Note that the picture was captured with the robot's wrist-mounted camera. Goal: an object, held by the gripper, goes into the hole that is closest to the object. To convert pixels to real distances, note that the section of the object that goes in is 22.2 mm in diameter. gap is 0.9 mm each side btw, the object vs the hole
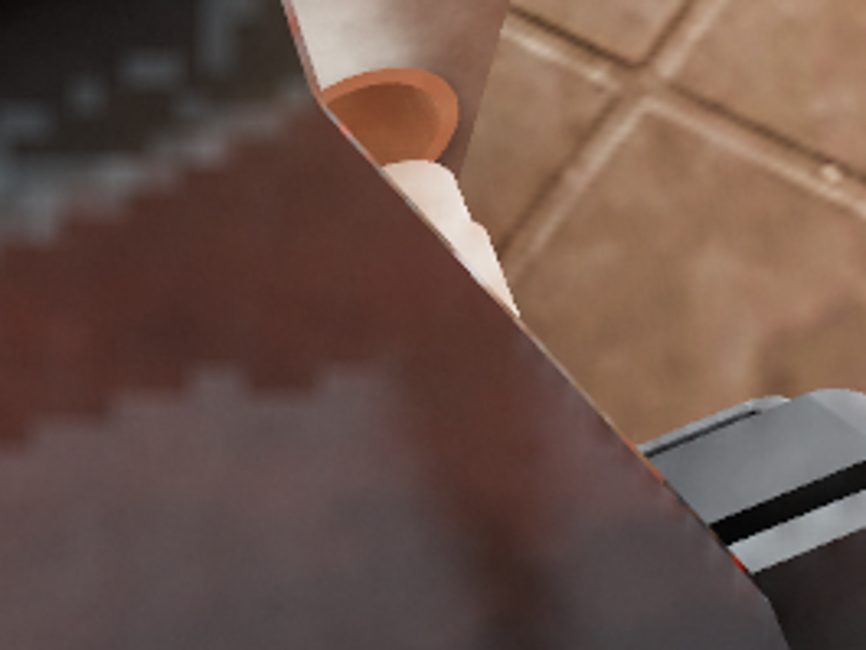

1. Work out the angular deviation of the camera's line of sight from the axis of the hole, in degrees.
54
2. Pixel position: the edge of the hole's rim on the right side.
[438, 105]
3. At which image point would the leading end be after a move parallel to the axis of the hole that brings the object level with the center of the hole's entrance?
[367, 153]
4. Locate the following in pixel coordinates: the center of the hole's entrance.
[362, 142]
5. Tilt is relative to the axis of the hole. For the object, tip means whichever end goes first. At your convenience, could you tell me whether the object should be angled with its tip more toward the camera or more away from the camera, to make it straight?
Away
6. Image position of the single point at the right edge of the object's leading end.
[451, 171]
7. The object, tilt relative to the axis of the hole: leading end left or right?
Right
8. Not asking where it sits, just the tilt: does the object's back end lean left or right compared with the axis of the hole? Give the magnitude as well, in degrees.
7 deg left
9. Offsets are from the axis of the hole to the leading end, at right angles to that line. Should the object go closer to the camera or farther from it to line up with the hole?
Closer
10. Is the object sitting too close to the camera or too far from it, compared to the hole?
Too far
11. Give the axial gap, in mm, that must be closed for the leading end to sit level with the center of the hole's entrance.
8.1 mm
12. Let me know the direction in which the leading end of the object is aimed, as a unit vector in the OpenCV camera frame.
[-0.35, -0.84, 0.42]
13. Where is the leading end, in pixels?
[388, 195]
